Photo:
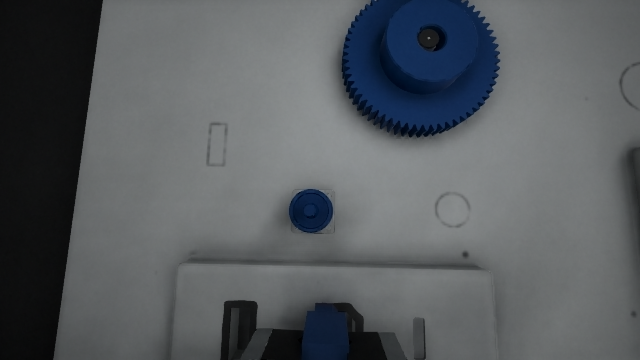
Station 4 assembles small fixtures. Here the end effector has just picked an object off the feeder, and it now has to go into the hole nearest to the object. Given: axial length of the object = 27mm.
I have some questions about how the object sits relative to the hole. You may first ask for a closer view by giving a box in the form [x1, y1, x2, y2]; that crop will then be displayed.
[250, 230, 380, 360]
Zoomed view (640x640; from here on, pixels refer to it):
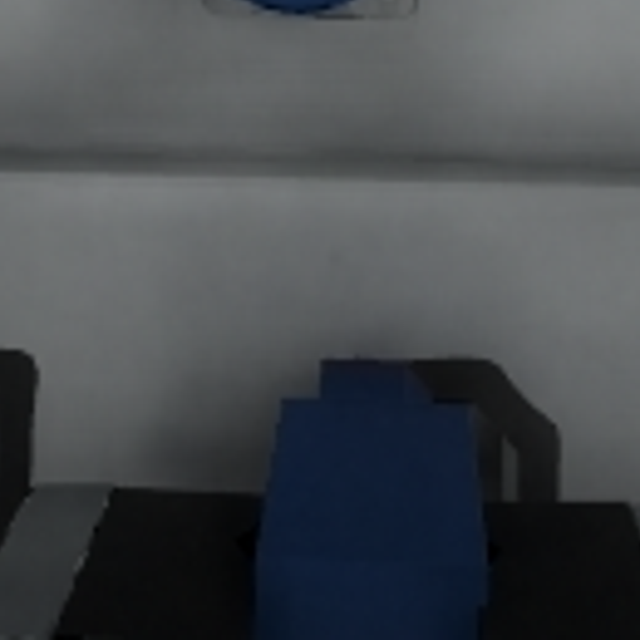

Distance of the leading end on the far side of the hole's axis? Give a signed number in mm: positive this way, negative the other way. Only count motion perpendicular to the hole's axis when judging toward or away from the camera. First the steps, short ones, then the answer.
Leading end at [374, 477], hole at [450, 534]
Gap along the axis ≈ 1.1 mm
Pushed straight in, it lands at [374, 470]
Its miss has a component of 68.1 px to the near side
Scale that way ≈ 14.67 px/mm
Offset = 68.1 / 14.67 = 4.6 mm
Answer: -4.6

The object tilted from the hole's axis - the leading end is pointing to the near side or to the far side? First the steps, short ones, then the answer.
If it were straight, the object would be seen about 22° from end-on
It's seen about 29° from end-on
Its rear end leans 29 - 22 = 7° to the far side, so its leading end points to the near side
Answer: Near side

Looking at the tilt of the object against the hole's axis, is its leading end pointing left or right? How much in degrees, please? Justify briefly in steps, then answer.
Leading end at [374, 477]
10 mm back along its center line: [372, 563]
If it were straight, that would be at [374, 543]
The difference has a component of 3.8 px left
At about 15.53 px/mm, that's 3.8 / 15.53 = 0.2 mm
Its rear end leans asin(0.2 / 10) = 1° that way, so its leading end points right
Answer: Right, 1 degree
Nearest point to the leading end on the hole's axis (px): [451, 541]
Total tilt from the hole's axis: 7 degrees
